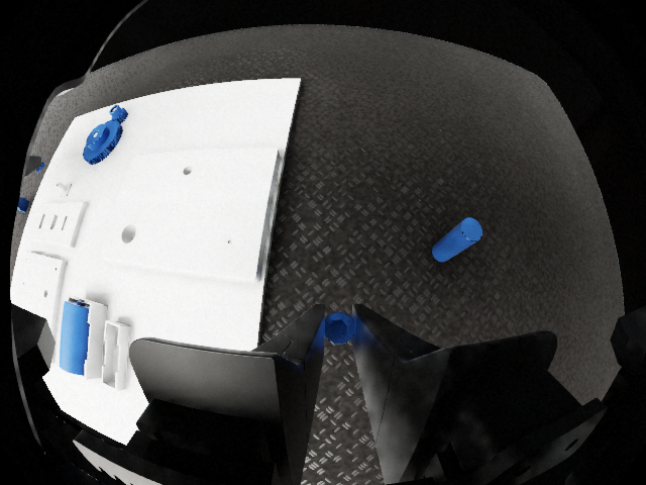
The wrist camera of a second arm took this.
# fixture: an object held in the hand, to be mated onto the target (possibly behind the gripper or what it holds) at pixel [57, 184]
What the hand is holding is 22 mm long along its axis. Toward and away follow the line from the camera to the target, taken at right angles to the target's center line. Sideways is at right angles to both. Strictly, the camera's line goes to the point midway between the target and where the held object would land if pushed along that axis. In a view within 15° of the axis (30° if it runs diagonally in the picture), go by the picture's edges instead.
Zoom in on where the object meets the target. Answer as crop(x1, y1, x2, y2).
crop(0, 120, 110, 230)
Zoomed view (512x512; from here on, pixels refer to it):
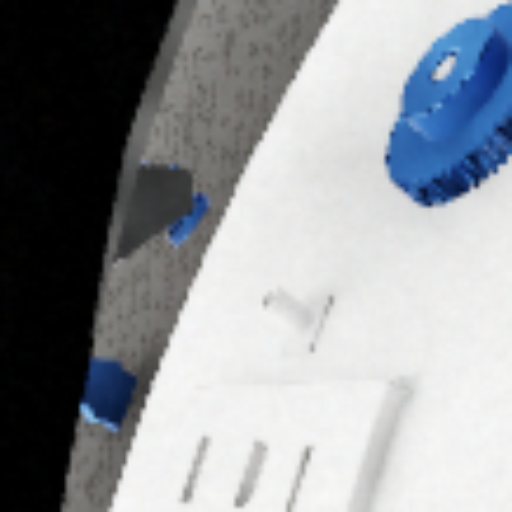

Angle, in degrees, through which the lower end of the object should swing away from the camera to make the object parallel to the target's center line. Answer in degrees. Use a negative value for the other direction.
9

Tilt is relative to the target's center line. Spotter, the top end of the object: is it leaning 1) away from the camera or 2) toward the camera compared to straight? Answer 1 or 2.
1

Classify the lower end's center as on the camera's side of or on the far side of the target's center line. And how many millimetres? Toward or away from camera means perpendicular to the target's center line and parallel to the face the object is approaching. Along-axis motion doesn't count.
Unclear from this view: somewhere between 2.0 mm to the camera's side and 12.0 mm to the far side. A closer look or another angle would help.

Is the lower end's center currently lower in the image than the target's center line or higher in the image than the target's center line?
Higher

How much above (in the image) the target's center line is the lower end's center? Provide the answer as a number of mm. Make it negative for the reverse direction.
3.6
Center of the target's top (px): [269, 297]
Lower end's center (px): [192, 223]
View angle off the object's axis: 79 degrees
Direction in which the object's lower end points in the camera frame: [0.10, 0.49, 0.87]
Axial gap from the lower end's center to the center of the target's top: 31.4 mm
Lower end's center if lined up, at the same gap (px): [190, 239]
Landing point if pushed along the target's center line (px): [269, 281]
